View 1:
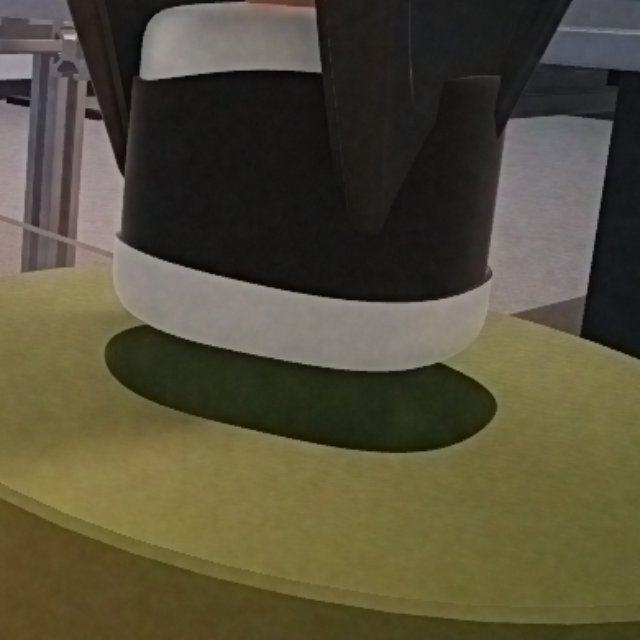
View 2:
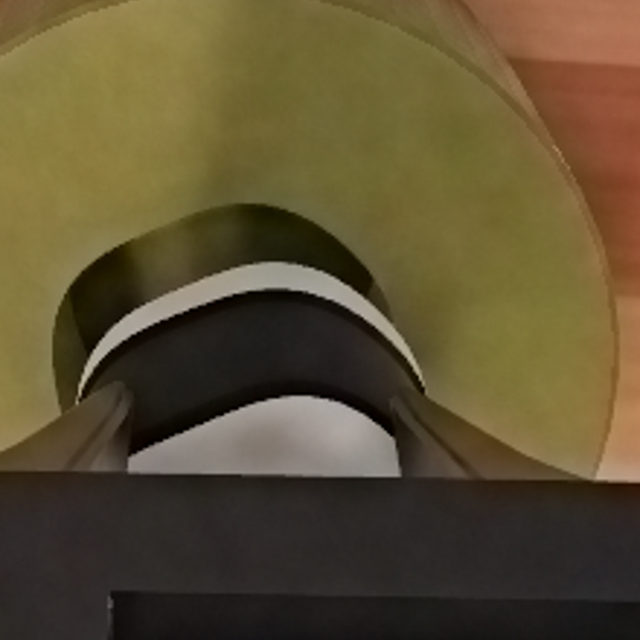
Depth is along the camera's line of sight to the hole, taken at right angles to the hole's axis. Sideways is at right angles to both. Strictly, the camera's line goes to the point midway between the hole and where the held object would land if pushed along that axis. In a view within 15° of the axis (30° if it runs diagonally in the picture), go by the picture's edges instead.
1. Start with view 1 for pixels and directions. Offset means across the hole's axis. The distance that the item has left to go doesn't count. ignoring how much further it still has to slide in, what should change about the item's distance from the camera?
make it closer

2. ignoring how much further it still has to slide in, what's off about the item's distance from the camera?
it's too far

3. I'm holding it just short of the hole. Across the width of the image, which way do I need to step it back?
To the right.
